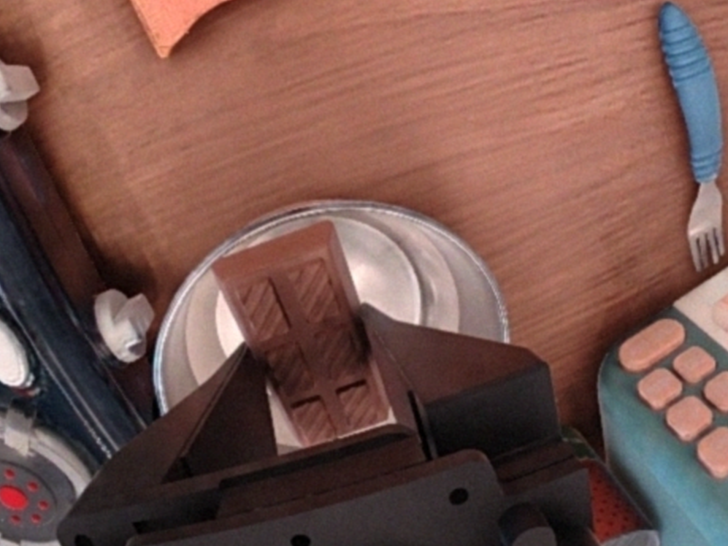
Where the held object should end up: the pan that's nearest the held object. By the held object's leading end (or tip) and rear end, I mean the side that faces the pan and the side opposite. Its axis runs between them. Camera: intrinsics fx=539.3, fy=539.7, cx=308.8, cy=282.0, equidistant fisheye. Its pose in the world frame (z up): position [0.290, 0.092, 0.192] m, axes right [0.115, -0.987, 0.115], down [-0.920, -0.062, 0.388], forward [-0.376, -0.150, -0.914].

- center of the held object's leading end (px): (309, 338)
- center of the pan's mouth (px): (340, 384)
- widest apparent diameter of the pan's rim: 346 px
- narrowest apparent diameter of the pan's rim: 288 px
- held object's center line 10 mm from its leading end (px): (313, 358)
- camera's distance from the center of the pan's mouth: 17.4 cm
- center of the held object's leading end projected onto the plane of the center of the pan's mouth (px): (307, 329)

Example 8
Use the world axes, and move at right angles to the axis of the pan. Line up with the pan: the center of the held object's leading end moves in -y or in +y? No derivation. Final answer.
-y

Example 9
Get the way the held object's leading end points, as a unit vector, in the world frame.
[0.08, 0.02, -1.00]

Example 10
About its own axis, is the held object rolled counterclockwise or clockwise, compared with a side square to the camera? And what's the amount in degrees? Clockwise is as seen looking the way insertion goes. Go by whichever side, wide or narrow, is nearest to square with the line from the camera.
counterclockwise, 8 degrees

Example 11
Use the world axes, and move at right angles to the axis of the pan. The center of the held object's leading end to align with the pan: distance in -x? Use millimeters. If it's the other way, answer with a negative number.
19.3

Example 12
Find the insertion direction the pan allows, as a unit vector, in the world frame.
[0.00, 0.00, -1.00]

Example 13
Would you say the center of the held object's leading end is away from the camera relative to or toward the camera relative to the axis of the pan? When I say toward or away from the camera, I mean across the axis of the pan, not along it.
toward

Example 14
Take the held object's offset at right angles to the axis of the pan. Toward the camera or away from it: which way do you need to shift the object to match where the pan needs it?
Away

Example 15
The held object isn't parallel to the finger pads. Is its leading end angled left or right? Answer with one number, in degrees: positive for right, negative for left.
-2

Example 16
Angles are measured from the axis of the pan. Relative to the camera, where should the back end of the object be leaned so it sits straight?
Toward the camera

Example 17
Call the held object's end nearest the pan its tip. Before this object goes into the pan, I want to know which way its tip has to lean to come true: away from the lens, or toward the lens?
Away from the lens
